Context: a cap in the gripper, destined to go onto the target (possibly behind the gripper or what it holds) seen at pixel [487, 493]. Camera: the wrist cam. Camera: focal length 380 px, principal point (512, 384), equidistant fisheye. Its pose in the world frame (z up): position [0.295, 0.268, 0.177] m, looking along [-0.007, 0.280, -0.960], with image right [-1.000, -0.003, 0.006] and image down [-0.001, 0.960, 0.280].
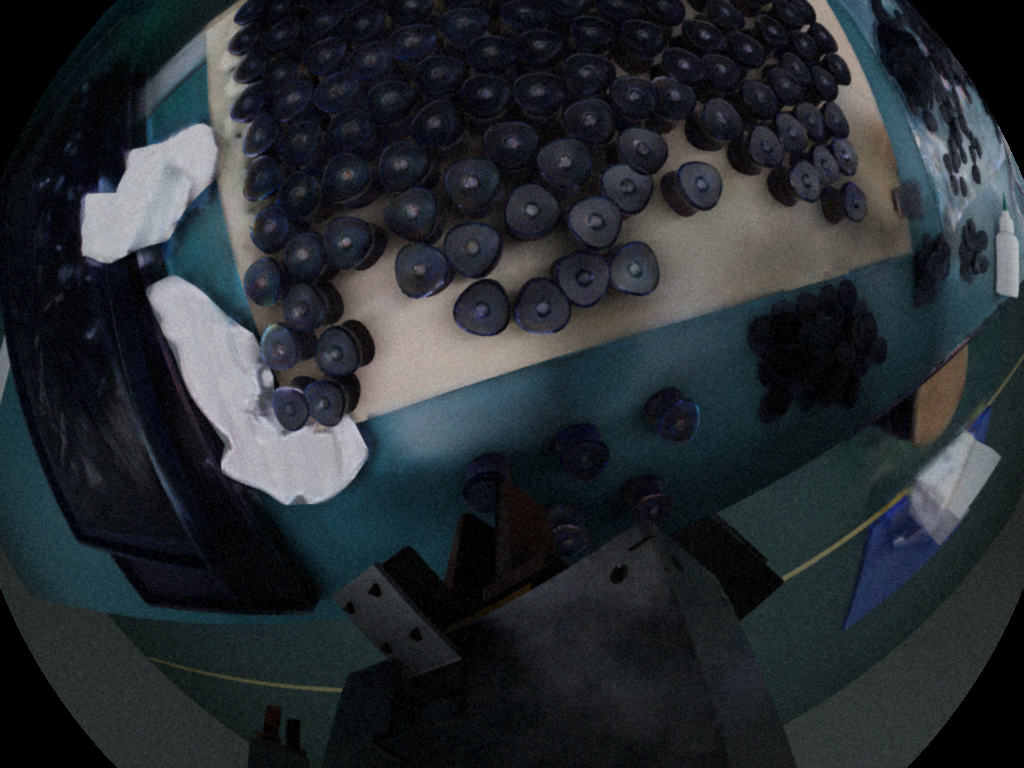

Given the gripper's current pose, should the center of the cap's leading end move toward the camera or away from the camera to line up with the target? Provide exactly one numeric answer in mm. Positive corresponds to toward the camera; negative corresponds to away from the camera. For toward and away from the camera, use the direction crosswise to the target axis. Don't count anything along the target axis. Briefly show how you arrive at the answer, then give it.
Leading end at (487, 497), target at (487, 493)
Gap along the axis ≈ 4.7 mm
Pushed straight on, it lands at (487, 492)
Its miss has a component of 0.7 px toward the camera
Scale that way ≈ 1.73 px/mm
Offset = 0.7 / 1.73 = 0.4 mm
Answer: -0.4
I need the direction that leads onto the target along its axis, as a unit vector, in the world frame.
[0.00, 0.00, -1.00]
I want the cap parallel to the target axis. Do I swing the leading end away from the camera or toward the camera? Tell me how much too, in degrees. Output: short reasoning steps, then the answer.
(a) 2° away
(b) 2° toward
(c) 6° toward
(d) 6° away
If it were straight, the cap would be seen about 34° from end-on
It's seen about 40° from end-on
Its tail end leans 40 - 34 = 6° away from the camera, so its leading end points toward the camera
Answer: d
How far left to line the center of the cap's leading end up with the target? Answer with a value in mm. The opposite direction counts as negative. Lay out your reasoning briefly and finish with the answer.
Leading end at (487, 497), target at (487, 493)
Gap along the axis ≈ 4.7 mm
Pushed straight on, it lands at (487, 492)
Its miss has a component of 0.2 px right
Scale that way ≈ 2.08 px/mm
Offset = 0.2 / 2.08 = 0.1 mm
Answer: +0.1
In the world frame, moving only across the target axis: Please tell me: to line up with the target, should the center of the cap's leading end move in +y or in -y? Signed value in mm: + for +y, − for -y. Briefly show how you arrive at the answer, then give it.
Move right ≈ -0.1 mm, along [-0.99, 0.11, 0.00]
Move away from the camera ≈ 0.4 mm, along [0.11, 0.99, 0.00]
y: -0.1 × 0.11 + 0.4 × 0.99 = 0.4 mm
Answer: +0.4
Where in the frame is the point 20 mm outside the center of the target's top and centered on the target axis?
(484, 517)
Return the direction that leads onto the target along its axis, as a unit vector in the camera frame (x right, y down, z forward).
[-0.01, -0.28, 0.96]
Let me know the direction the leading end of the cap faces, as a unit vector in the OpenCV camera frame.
[0.01, -0.38, 0.92]
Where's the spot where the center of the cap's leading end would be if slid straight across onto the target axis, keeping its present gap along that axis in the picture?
(486, 498)
